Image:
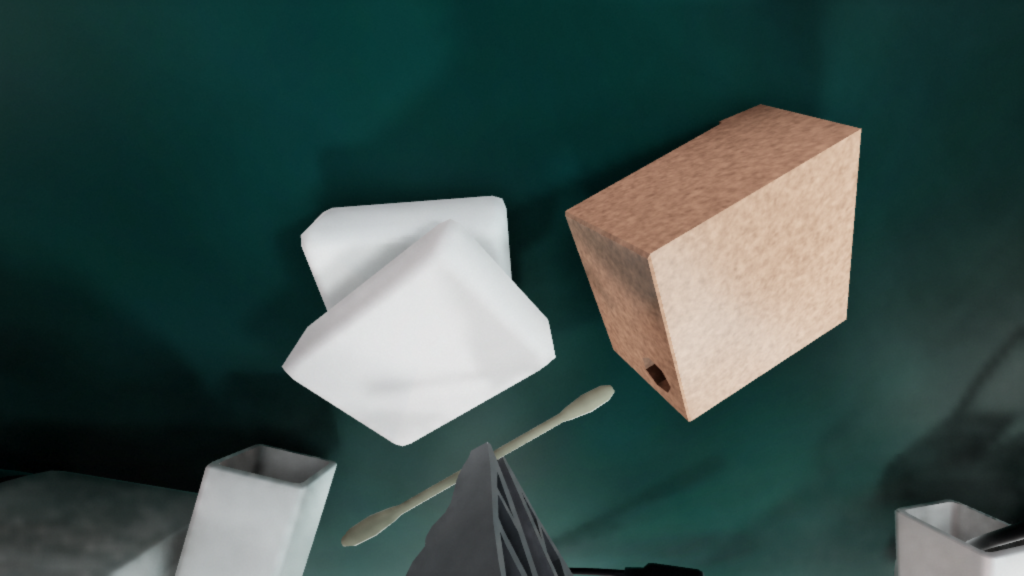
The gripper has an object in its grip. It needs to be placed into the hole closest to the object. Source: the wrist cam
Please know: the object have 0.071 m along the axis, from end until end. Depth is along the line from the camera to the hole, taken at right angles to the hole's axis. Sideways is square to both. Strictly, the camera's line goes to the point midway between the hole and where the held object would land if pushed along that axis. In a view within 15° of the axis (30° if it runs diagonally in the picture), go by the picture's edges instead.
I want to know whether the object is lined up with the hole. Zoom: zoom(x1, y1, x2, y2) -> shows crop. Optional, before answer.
zoom(480, 280, 730, 530)
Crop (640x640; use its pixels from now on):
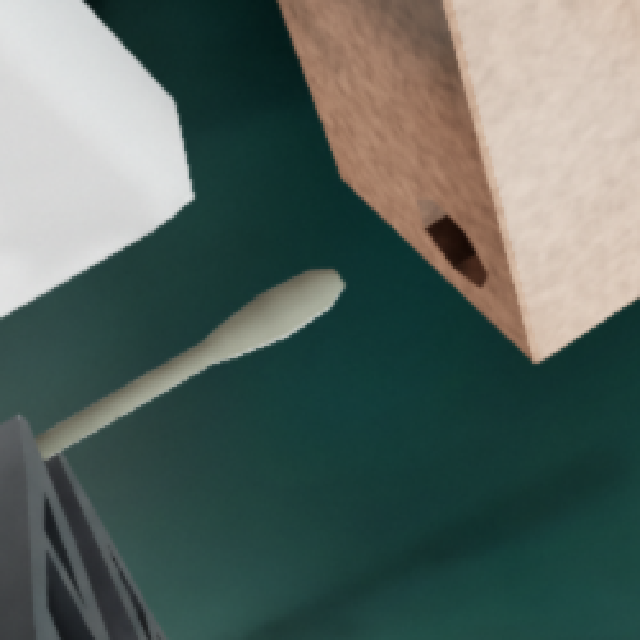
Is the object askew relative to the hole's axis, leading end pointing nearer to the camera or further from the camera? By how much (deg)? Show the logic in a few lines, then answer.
If it were straight, the object would be seen about 79° from end-on
It's seen about 80° from end-on
Its tail end leans 80 - 79 = 1° further from the camera, so its leading end points nearer to the camera
=> Nearer, 1°
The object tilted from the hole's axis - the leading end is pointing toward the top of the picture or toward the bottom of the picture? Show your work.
Leading end at [338, 277]
20 mm back along its center line: [153, 383]
If it were straight, that would be at [157, 391]
The difference has a component of 8.9 px toward the top of the picture
At about 11.48 px/mm, that's 8.9 / 11.48 = 0.8 mm
Its tail end leans asin(0.8 / 20) = 2° that way, so its leading end points toward the bottom of the picture
=> Down
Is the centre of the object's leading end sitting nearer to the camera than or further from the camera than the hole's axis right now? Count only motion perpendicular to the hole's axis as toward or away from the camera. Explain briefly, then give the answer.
Leading end at [338, 277], hole at [451, 241]
Gap along the axis ≈ 11.7 mm
Pushed straight in, it lands at [440, 213]
Its miss has a component of 7.9 px nearer to the camera
Scale that way ≈ 3.09 px/mm
Offset = 7.9 / 3.09 = 2.6 mm
=> Nearer
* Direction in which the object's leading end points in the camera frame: [0.88, -0.47, 0.08]
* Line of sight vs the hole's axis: 73°
